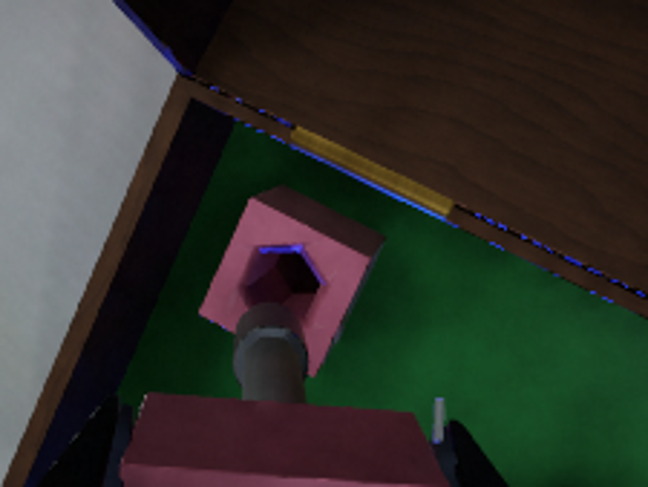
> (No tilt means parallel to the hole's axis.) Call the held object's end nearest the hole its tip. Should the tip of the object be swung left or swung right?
It should be swung right.
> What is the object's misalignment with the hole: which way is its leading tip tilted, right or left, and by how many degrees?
Left, 16 degrees
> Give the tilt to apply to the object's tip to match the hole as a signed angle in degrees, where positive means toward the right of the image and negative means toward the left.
+16°
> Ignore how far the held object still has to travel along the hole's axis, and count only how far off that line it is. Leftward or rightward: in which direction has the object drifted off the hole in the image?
Rightward
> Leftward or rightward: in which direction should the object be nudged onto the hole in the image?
Leftward
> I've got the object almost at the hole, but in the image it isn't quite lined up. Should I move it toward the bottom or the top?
top
